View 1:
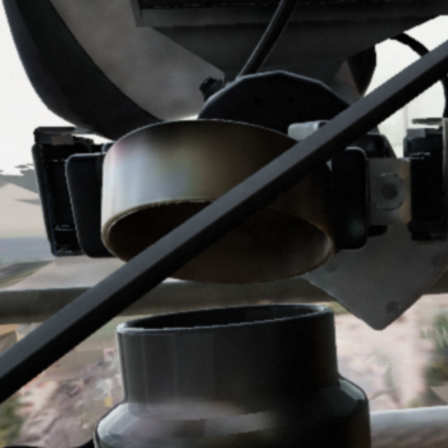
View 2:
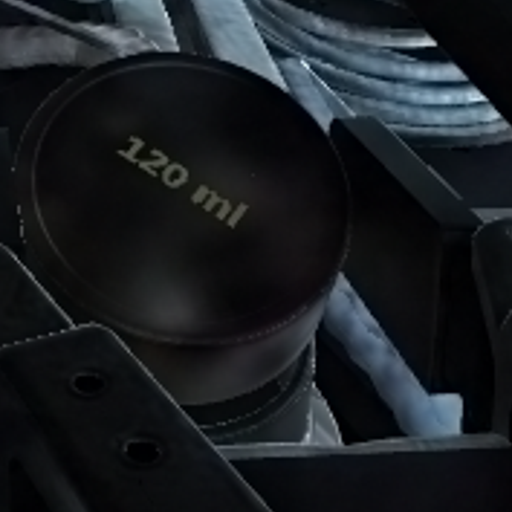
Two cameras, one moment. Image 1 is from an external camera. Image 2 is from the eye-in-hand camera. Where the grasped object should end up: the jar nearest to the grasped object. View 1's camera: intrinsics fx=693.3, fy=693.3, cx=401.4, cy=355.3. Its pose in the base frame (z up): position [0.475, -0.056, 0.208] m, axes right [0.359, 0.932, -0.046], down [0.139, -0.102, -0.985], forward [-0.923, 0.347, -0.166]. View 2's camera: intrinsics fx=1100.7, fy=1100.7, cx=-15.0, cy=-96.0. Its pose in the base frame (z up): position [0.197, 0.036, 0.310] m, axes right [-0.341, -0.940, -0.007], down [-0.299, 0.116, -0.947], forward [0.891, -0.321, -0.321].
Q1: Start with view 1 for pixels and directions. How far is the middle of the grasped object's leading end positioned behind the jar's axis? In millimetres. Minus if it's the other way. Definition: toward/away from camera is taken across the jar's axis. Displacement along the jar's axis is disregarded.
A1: 0.0

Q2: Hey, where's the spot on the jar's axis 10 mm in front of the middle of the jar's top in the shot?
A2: (225,267)

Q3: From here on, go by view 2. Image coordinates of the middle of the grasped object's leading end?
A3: (167,244)

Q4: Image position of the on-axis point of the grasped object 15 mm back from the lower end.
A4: (180,185)

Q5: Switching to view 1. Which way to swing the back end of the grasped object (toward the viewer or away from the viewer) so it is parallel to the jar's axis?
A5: Toward

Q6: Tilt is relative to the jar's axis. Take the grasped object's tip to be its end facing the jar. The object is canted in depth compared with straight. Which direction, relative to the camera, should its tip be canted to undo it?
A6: Away from the camera

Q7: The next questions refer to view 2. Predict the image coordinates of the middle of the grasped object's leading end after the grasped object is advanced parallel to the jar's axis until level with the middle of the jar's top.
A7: (163,320)

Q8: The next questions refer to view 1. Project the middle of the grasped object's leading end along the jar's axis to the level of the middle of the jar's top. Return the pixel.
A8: (230,313)

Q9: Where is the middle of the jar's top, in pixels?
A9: (229,313)

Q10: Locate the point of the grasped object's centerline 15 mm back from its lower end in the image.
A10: (224,185)

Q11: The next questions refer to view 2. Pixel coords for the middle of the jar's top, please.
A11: (165,319)

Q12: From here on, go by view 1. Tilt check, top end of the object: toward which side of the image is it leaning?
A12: Right

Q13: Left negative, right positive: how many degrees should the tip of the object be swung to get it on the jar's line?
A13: 4°

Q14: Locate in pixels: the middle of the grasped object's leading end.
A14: (224,249)

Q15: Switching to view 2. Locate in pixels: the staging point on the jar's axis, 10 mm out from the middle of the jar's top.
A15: (168,265)

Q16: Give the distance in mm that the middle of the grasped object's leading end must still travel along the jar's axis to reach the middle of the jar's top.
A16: 13.9 mm
